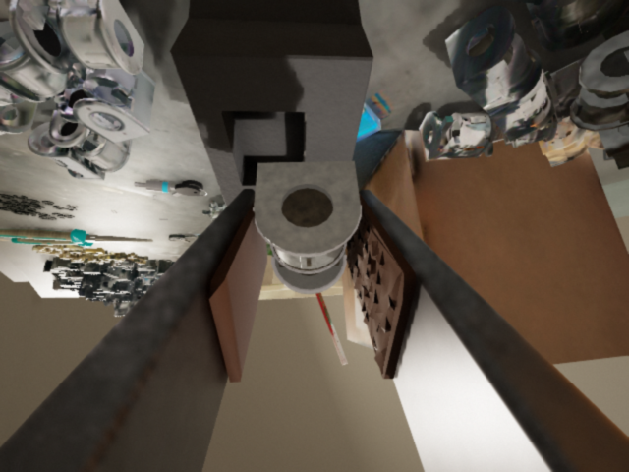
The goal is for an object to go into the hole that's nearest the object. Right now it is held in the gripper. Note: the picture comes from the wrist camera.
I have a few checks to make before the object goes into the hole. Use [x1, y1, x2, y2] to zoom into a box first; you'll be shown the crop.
[220, 0, 600, 380]
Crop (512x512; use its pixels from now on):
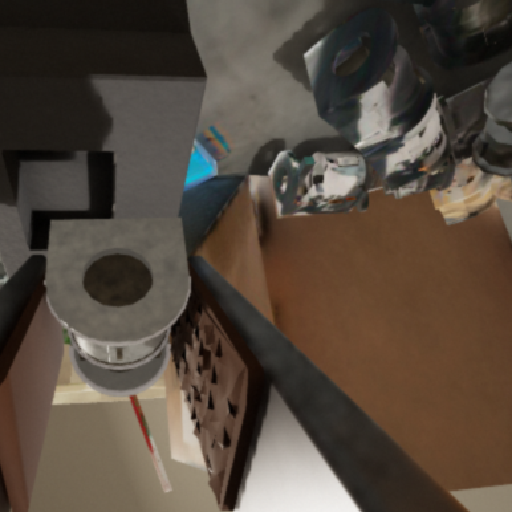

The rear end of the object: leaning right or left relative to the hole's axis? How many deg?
0°

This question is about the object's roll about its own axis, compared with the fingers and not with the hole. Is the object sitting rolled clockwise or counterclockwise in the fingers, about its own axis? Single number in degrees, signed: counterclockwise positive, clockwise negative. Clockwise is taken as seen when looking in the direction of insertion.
+2

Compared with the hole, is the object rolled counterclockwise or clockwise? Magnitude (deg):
3° counterclockwise

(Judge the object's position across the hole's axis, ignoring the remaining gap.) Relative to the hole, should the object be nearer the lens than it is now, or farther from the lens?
Farther

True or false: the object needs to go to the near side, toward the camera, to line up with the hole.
False

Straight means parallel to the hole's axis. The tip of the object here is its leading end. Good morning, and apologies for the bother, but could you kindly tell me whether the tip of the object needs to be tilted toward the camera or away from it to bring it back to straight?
Away

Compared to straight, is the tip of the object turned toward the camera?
Yes

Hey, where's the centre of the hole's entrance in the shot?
[66, 207]

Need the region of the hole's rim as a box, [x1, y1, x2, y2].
[1, 149, 116, 250]

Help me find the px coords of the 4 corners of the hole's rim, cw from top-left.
[1, 149], [116, 151], [114, 249], [27, 250]

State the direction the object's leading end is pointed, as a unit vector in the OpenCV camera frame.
[-0.03, -0.88, 0.47]

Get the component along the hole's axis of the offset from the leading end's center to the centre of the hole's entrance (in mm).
36

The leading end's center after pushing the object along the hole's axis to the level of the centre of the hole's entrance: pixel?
[113, 183]

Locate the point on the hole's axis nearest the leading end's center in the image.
[60, 291]

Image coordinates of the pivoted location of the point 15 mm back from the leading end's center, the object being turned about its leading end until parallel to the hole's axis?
[120, 316]
